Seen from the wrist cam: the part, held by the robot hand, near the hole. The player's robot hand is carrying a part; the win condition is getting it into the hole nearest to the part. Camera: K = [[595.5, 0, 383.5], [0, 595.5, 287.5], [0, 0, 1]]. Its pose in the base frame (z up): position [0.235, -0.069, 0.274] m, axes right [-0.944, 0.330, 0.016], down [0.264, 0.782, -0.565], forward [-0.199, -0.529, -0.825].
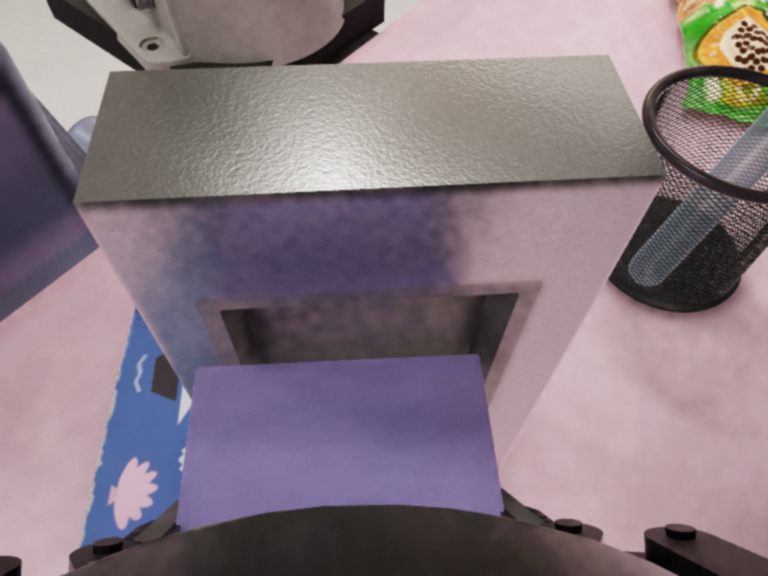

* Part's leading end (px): (340, 408)
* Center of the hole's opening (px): (371, 369)
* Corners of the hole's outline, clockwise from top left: (219, 310), (519, 292), (476, 410), (264, 425)
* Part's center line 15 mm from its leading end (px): (342, 459)
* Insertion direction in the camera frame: [-0.08, -0.82, 0.56]
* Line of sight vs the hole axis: 63°
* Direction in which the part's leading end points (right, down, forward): [-0.08, -0.85, 0.51]
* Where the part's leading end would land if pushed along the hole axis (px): (339, 379)

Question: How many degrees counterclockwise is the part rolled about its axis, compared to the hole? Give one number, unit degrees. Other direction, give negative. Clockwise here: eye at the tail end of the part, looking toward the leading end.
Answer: -2

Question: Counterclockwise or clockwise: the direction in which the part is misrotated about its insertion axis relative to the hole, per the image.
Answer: clockwise

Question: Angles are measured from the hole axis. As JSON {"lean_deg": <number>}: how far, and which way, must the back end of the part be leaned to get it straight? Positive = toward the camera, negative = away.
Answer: {"lean_deg": 3}

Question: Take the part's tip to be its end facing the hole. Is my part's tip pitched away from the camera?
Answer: No.

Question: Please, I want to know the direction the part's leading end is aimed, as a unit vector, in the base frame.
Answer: [-0.26, -0.97, 0.06]

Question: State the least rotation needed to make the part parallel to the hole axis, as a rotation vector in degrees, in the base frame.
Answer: [3, -1, 0]

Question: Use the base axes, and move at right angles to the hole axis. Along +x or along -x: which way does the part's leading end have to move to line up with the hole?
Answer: -x

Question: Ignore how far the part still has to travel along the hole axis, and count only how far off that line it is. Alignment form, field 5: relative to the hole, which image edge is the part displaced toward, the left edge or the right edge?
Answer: Left edge

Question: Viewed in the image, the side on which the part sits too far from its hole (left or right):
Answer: Left

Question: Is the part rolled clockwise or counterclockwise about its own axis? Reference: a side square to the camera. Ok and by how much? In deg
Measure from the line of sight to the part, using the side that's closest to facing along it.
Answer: 1° clockwise

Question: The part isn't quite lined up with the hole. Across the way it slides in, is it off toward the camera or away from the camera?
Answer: away

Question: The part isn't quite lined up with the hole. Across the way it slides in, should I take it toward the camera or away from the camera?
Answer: toward
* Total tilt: 3°
